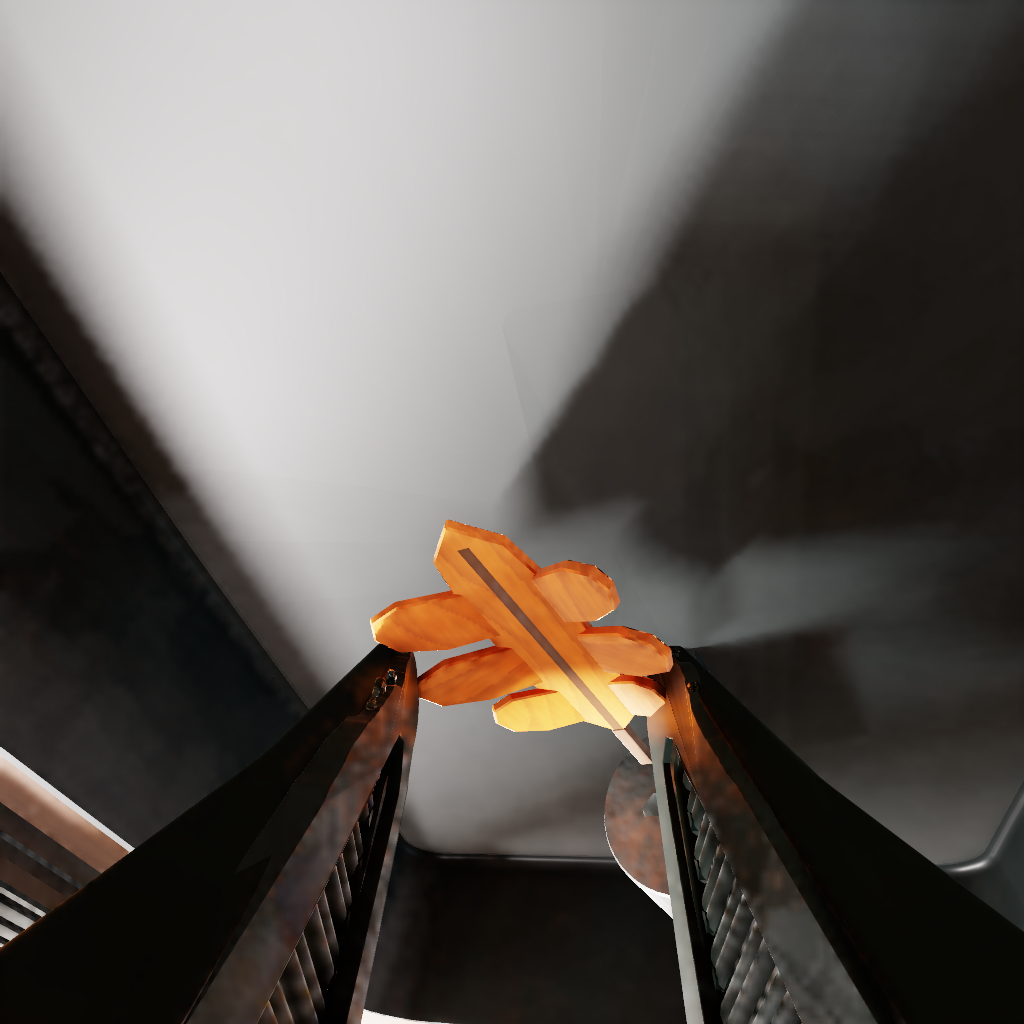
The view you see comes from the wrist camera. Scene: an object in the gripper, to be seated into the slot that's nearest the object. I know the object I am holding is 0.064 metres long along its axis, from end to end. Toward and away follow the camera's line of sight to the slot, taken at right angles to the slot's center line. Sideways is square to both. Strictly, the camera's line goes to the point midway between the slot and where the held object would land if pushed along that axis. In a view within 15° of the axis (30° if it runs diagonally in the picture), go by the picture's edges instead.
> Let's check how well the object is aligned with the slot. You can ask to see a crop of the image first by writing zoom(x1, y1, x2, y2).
zoom(470, 580, 780, 890)
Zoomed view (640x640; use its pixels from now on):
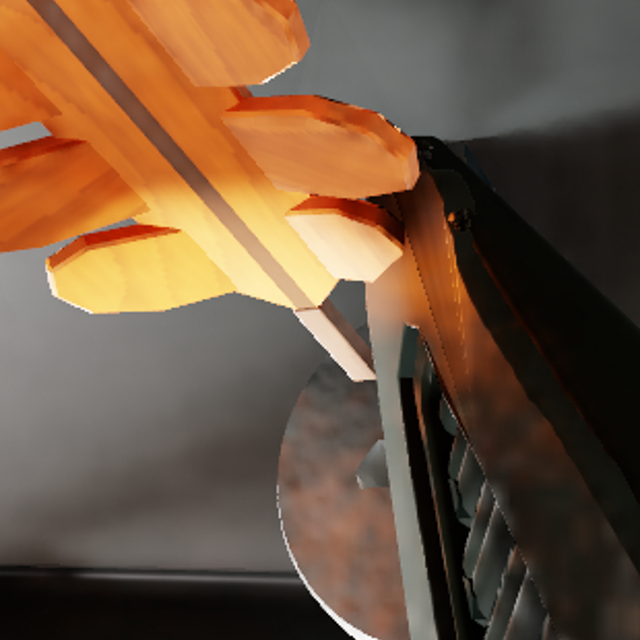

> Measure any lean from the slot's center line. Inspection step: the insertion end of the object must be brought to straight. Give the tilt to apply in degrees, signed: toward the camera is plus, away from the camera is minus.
6°

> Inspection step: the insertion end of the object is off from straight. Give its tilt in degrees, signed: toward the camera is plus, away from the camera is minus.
-6°

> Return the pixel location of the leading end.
(366, 369)

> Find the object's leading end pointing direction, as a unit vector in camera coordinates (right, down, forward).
[0.48, 0.64, 0.60]

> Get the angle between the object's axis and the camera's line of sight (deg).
30 deg

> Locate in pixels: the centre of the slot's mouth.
(440, 457)

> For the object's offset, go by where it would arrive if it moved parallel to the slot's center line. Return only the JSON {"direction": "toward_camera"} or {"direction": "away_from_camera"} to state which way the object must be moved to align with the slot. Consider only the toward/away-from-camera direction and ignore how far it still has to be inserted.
{"direction": "toward_camera"}

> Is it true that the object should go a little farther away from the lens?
No

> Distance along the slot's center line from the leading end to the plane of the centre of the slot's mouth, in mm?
5.0 mm

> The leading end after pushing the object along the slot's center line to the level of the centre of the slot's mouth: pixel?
(390, 398)

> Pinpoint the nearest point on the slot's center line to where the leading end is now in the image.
(416, 428)
